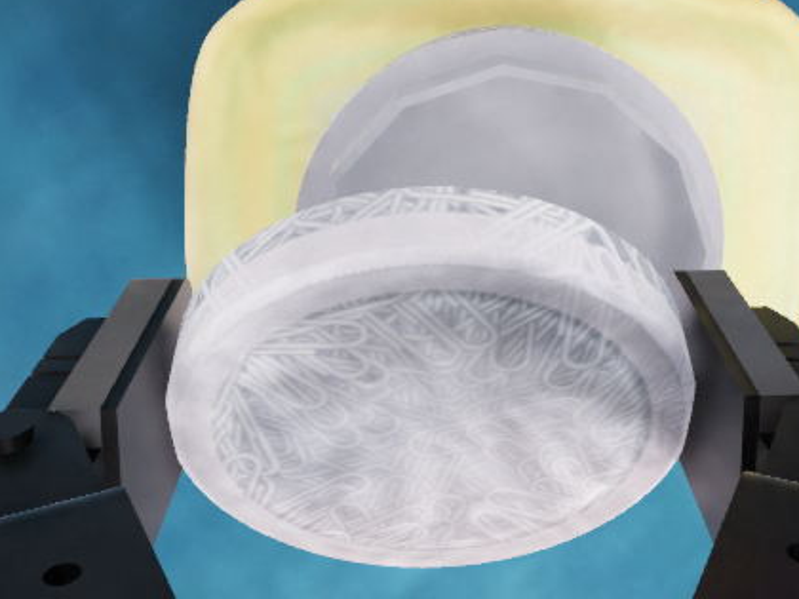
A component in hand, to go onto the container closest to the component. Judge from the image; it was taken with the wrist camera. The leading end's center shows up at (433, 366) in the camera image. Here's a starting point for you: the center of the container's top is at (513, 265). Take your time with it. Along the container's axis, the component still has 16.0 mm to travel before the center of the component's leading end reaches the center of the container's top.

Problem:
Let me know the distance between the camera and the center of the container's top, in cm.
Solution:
16.4 cm
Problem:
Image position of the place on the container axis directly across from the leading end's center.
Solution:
(521, 310)
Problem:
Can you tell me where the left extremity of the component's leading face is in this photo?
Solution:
(182, 382)
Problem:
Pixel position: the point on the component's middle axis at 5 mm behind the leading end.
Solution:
(433, 400)
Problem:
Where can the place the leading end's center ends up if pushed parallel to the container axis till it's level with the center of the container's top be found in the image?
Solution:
(433, 315)
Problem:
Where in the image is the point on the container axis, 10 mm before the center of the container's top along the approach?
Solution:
(518, 292)
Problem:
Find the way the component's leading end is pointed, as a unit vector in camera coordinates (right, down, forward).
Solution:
[-0.04, -0.61, 0.79]
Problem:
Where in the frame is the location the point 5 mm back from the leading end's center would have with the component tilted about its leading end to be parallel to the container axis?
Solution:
(432, 384)
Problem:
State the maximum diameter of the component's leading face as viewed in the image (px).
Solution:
505
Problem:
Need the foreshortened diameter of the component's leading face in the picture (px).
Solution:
316
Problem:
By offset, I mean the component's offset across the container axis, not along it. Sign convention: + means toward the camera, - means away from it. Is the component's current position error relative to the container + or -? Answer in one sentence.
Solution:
The error is -.
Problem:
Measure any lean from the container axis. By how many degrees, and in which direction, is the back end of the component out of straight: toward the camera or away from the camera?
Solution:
28°, away from the camera
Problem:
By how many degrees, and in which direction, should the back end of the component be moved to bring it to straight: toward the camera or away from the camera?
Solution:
28°, toward the camera
